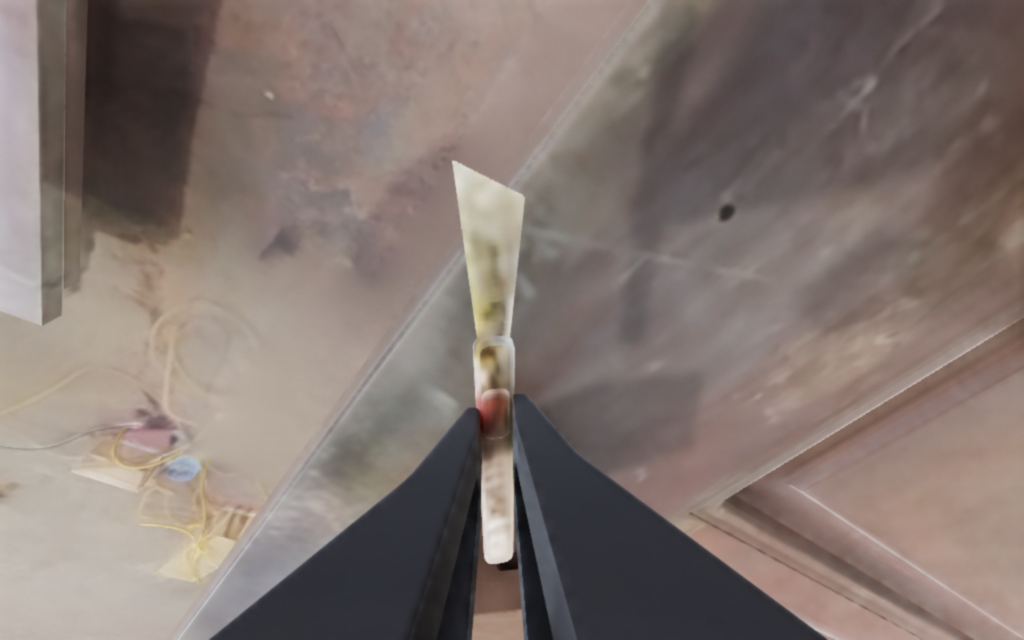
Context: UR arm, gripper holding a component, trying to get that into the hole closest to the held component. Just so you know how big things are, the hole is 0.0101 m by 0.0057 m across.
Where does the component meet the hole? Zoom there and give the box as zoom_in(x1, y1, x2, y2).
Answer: zoom_in(400, 440, 600, 640)
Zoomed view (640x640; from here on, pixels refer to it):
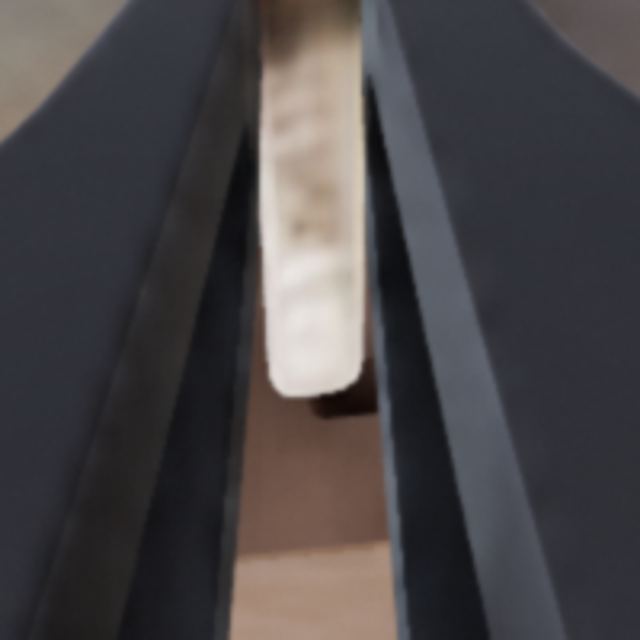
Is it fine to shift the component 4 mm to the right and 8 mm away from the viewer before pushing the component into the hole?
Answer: Not yet. Tilt the component's back end 8 degrees to the left, pivoting on its leading end. Turn it 7 degrees clockwise, as seen from its back end. Then make that move, and slide it straight in.
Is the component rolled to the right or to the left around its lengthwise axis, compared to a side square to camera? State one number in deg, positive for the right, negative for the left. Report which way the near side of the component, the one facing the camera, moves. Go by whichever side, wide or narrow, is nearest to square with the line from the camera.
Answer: 6
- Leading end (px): [315, 378]
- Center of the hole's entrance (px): [356, 386]
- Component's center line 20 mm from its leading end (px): [312, 236]
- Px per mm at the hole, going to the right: 9.7
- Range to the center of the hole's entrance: 15.6 cm
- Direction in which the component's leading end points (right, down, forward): [0.00, 0.88, 0.48]
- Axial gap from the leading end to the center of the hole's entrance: 19 mm
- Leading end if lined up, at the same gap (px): [330, 281]
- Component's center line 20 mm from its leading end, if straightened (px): [279, 249]
